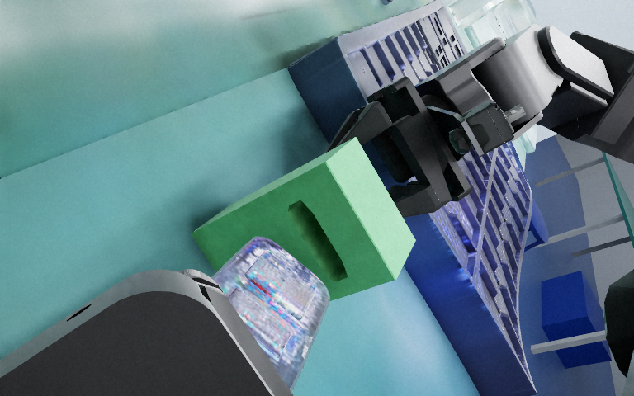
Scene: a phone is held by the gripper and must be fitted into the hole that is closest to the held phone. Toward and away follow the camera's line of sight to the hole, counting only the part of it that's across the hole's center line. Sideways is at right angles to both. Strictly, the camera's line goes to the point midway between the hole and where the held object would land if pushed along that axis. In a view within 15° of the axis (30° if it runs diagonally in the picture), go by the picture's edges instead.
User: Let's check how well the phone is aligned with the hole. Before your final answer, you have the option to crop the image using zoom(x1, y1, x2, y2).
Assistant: zoom(140, 146, 390, 396)
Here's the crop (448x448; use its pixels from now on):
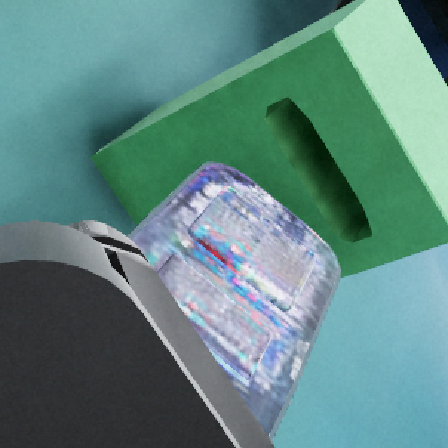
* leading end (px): [273, 214]
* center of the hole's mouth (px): [318, 172]
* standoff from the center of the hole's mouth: 24.5 mm
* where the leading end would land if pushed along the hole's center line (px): [310, 173]
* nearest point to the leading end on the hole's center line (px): [282, 213]
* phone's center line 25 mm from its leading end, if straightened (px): [229, 265]

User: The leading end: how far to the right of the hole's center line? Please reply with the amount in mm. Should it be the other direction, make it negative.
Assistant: -1.6

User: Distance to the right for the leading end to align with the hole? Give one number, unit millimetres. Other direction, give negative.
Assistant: 1.6

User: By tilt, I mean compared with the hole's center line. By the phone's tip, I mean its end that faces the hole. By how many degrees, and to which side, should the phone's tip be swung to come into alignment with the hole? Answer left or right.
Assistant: 4 degrees, right

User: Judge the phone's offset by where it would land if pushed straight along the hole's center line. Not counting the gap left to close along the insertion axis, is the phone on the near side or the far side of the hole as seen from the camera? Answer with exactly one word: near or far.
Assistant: far

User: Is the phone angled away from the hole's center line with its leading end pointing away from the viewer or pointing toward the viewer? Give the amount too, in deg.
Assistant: away, 11 deg

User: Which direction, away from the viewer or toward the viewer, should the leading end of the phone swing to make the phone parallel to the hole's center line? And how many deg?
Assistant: toward, 11 deg

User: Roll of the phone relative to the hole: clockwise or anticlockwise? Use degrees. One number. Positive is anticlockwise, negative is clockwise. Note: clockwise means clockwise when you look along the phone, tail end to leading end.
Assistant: 21
